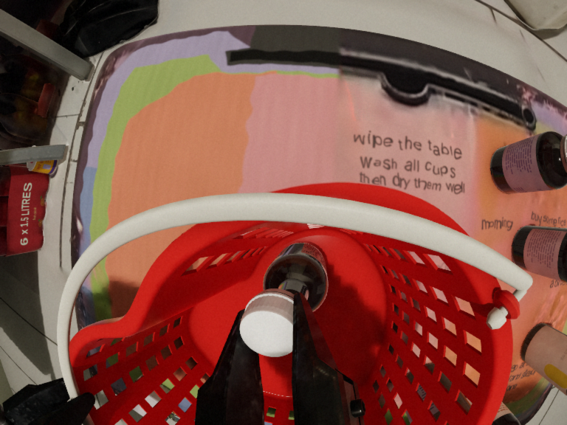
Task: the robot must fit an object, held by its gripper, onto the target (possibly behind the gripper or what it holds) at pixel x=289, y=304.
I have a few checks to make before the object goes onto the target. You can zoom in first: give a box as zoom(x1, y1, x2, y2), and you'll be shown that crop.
zoom(230, 240, 330, 340)
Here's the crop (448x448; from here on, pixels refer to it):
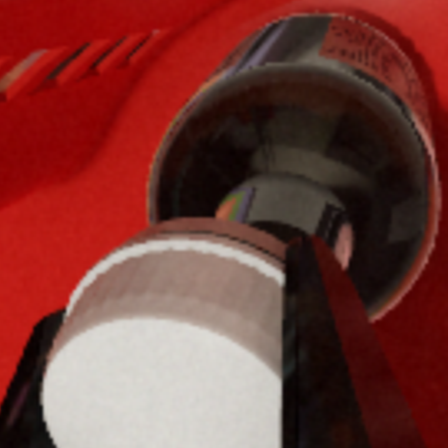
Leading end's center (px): (215, 321)
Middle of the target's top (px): (267, 289)
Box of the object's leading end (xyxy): [96, 213, 340, 417]
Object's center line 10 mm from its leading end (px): (186, 388)
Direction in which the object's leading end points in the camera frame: [0.20, -0.19, 0.96]
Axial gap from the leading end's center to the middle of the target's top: 13.8 mm
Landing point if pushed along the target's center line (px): (236, 267)

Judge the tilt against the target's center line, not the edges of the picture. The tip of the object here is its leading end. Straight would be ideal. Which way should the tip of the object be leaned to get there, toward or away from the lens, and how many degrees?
Away from the lens, 12°

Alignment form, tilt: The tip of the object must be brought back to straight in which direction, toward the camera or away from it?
The tip must be brought back 12° away from the camera.

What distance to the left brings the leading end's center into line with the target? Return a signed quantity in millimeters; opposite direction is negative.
-3.5

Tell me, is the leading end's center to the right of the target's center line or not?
No

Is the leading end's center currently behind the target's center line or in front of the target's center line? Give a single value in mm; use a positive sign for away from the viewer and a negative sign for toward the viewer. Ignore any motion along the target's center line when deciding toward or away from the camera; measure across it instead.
-1.2

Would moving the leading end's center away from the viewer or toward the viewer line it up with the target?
Away
